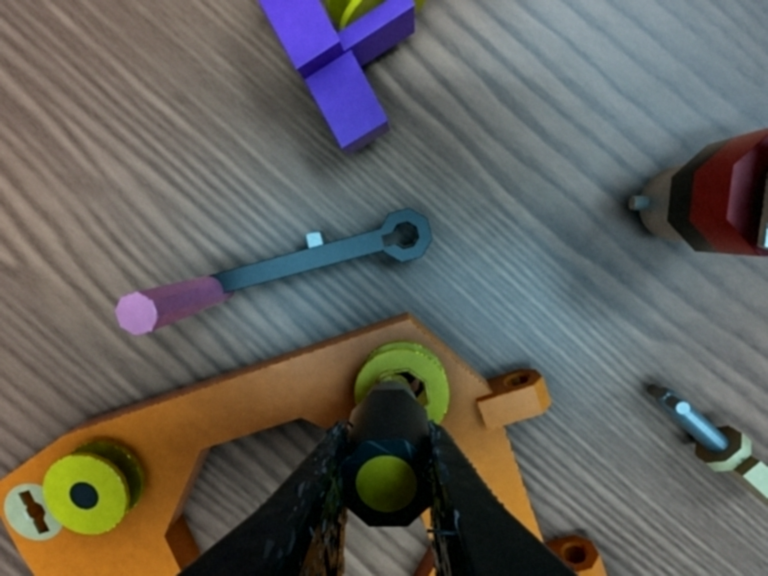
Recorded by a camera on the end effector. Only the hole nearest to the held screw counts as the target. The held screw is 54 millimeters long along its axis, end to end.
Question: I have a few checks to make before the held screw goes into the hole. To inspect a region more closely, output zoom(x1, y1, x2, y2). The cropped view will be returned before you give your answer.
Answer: zoom(280, 350, 430, 500)
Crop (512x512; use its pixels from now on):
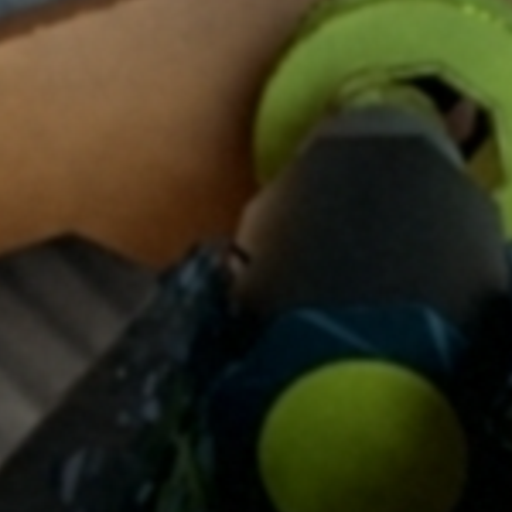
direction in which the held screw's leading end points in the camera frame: [0.04, -0.15, 0.99]
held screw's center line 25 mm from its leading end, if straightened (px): (370, 236)
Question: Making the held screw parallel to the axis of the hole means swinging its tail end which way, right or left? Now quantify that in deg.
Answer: 0.9 degrees left
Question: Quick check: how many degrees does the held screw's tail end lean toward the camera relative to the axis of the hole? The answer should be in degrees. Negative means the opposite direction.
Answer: -0.2
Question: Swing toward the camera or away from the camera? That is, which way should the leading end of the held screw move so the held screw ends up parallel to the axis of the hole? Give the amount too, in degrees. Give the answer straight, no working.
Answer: 0.2 degrees away
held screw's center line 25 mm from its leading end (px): (375, 237)
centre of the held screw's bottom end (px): (381, 119)
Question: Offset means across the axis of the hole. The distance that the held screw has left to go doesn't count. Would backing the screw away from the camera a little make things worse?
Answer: No
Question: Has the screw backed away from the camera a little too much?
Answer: No
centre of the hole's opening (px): (414, 156)
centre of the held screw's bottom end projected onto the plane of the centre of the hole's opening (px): (383, 103)
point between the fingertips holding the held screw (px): (369, 329)
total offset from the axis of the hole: 6.6 mm
